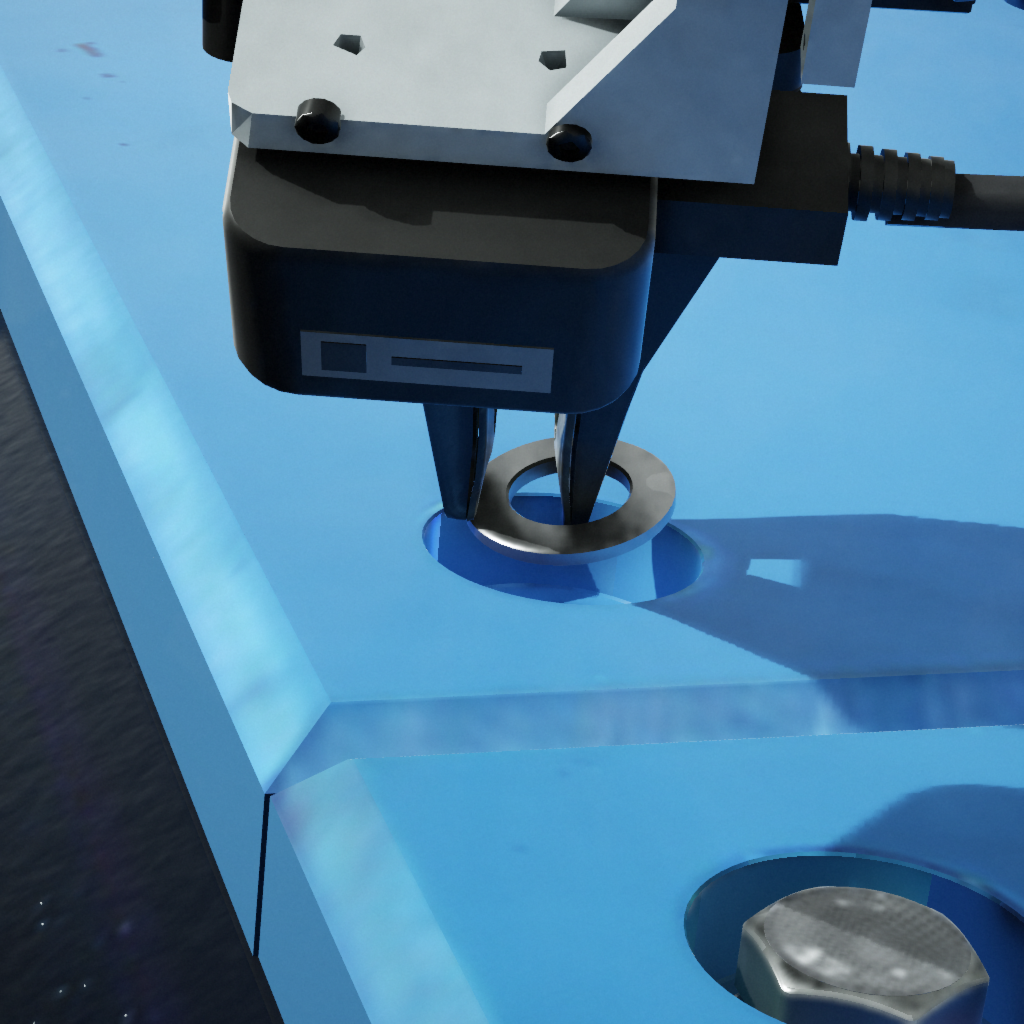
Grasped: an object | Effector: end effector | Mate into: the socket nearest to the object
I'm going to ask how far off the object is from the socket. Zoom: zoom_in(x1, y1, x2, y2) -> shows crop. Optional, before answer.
zoom_in(330, 310, 800, 780)
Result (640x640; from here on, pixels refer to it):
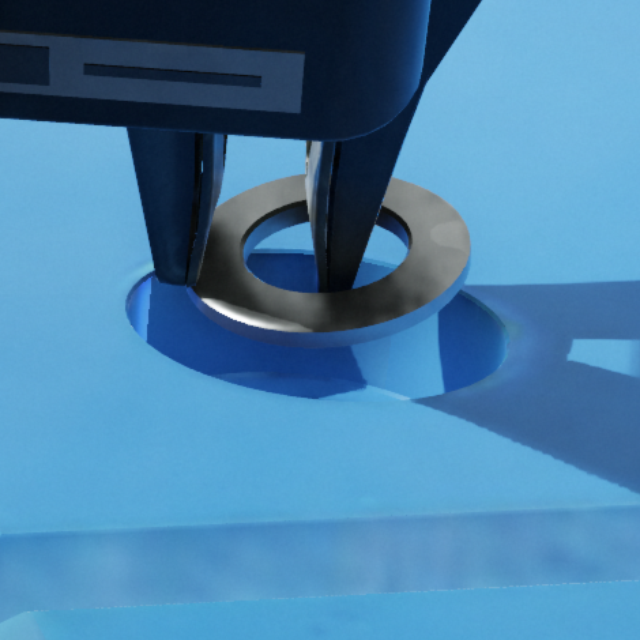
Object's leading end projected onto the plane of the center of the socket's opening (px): (320, 323)
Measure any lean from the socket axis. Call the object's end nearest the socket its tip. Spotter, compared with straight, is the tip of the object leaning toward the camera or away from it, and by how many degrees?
Away from the camera, 12.7°
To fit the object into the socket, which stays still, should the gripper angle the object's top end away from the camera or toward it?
Angle the top end 12.7 degrees away from the camera.
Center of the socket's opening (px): (317, 321)
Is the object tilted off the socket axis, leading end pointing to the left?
No
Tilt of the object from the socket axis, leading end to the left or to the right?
Right
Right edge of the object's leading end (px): (471, 263)
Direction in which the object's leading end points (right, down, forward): [0.08, 0.83, 0.56]
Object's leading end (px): (327, 266)
